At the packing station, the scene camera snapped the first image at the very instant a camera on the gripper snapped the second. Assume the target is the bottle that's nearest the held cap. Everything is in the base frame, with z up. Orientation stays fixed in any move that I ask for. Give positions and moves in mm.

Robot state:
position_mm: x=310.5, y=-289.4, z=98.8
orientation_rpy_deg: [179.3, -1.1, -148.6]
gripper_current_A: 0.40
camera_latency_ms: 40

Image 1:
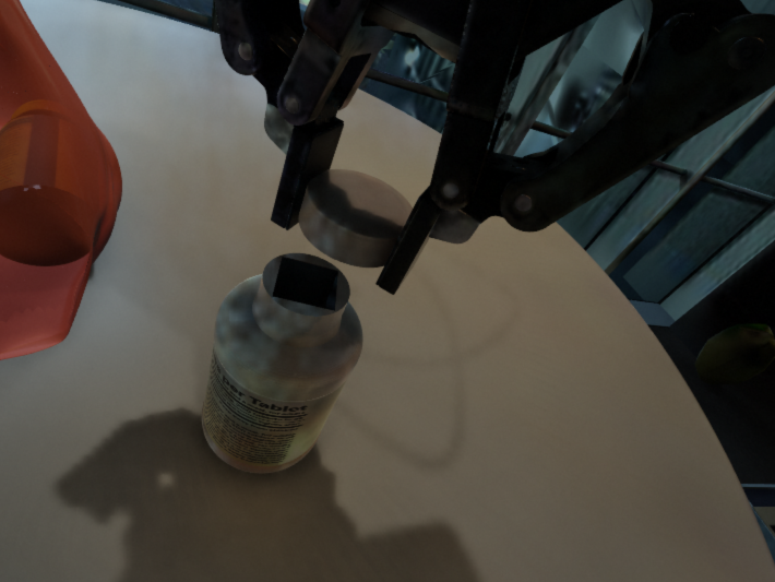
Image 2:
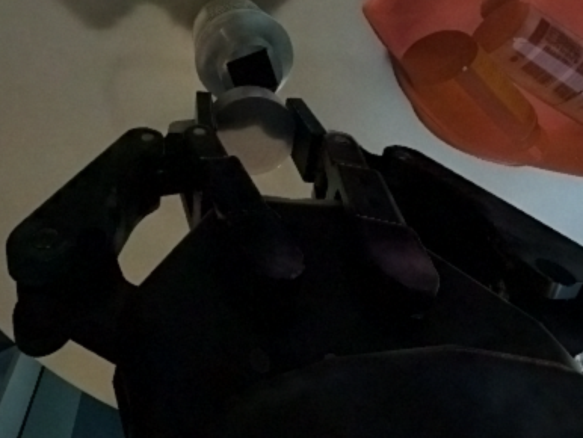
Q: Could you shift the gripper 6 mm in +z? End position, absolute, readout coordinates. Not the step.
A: x=310.5, y=-289.4, z=104.8
